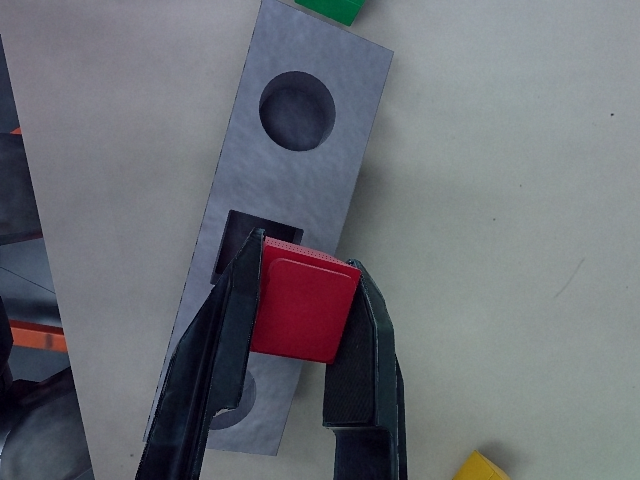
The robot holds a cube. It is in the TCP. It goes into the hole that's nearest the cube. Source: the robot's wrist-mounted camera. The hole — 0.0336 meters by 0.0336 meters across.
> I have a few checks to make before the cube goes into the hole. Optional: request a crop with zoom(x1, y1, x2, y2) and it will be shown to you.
zoom(160, 170, 400, 410)
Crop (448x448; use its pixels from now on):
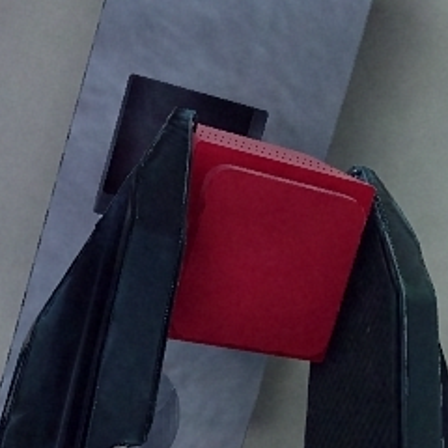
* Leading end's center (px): (221, 204)
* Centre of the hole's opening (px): (182, 161)
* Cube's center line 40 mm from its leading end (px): (267, 261)
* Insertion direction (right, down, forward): [-0.21, -0.11, 0.97]
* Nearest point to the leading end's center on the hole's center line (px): (183, 169)
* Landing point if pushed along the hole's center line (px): (217, 193)
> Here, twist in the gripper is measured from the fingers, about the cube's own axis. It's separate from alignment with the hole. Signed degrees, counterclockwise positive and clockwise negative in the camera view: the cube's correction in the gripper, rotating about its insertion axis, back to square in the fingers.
-2.3°
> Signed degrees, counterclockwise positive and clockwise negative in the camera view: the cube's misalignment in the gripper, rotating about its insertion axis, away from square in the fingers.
2.3°
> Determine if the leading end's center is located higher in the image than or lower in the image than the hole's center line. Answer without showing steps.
Lower
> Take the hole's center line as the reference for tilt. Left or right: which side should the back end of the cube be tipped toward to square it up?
Left
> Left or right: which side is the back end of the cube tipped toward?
Right
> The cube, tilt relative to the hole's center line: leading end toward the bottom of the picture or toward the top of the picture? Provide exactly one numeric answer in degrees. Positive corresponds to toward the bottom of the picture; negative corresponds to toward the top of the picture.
-0.6
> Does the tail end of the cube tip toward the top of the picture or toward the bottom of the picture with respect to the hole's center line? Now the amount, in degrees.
Down, 0.6°
